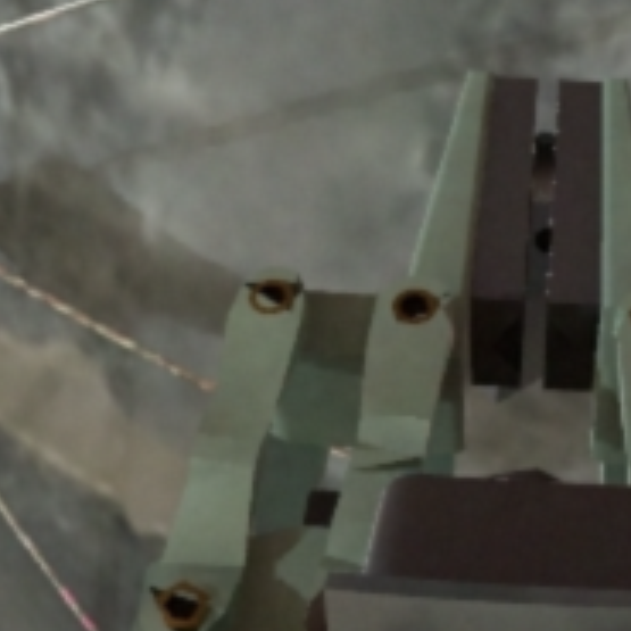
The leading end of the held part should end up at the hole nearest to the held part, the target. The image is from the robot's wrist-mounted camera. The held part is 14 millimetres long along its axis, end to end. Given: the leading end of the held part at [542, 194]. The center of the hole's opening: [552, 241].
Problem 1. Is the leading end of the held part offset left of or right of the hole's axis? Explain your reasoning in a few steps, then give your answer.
Leading end at [542, 194], hole at [552, 241]
Gap along the axis ≈ 7.9 mm
Pushed straight in, it lands at [539, 224]
Its miss has a component of 14.6 px left
Scale that way ≈ 5.27 px/mm
Offset = 14.6 / 5.27 = 2.8 mm
=> left
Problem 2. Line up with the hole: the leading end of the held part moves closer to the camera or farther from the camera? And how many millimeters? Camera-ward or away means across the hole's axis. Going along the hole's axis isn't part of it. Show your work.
Leading end at [542, 194], hole at [552, 241]
Gap along the axis ≈ 7.9 mm
Pushed straight in, it lands at [539, 224]
Its miss has a component of 14.9 px farther from the camera
Scale that way ≈ 3.67 px/mm
Offset = 14.9 / 3.67 = 4.1 mm
=> closer, 4.1 mm
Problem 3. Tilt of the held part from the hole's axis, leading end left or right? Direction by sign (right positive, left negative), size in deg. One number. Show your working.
Leading end at [542, 194]
10 mm back along its center line: [544, 152]
If it were straight, that would be at [545, 153]
The difference has a component of 1.3 px left
At about 5.55 px/mm, that's 1.3 / 5.55 = 0.2 mm
Its rear end leans asin(0.2 / 10) = 1° that way, so its leading end points right
=> 1
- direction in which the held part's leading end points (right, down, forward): [-0.05, 0.76, 0.65]
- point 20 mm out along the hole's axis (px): [560, 160]
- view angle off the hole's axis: 45 degrees
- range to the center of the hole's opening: 20.6 cm
